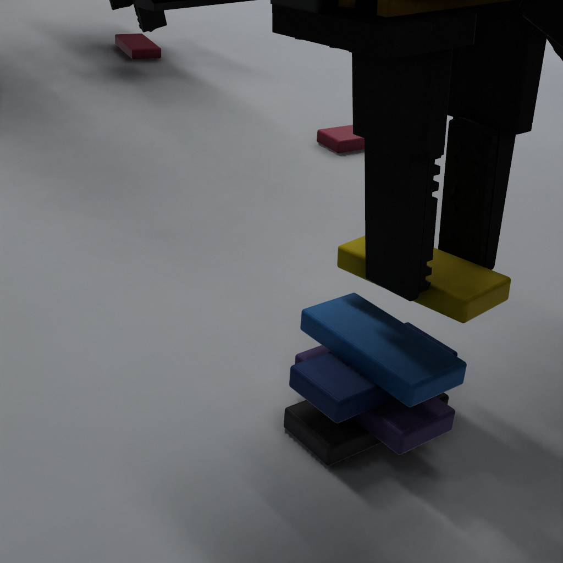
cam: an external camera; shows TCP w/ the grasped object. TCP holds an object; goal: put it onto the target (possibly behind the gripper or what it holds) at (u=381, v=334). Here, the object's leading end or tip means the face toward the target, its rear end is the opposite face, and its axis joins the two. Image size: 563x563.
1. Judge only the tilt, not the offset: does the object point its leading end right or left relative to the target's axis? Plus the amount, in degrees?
right, 3 degrees

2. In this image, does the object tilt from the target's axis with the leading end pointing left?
no

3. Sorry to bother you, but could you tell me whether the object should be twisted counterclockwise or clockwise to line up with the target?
Clockwise

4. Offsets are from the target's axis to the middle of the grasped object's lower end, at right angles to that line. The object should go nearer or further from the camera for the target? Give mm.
Nearer, 12.9 mm.

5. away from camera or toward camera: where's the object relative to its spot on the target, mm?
away from camera, 12.9 mm

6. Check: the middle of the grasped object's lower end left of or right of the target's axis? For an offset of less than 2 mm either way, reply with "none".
right
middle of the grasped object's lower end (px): (419, 283)
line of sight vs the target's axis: 59 degrees
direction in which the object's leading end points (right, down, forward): [-0.02, 0.89, 0.45]
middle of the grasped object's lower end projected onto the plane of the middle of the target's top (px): (414, 314)
